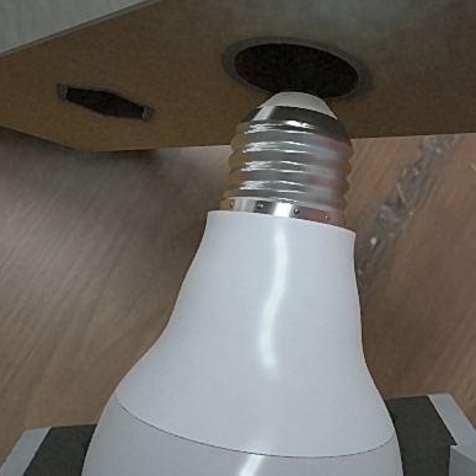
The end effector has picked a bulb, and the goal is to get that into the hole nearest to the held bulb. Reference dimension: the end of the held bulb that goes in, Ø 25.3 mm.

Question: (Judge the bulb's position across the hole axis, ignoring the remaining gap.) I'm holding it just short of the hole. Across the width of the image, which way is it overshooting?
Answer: To the right.
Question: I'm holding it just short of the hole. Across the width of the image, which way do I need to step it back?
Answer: To the left.
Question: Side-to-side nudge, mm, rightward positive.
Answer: -1.6 mm
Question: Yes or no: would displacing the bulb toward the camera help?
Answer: No
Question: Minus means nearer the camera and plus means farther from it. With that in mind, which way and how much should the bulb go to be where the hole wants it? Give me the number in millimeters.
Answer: +4.0 mm
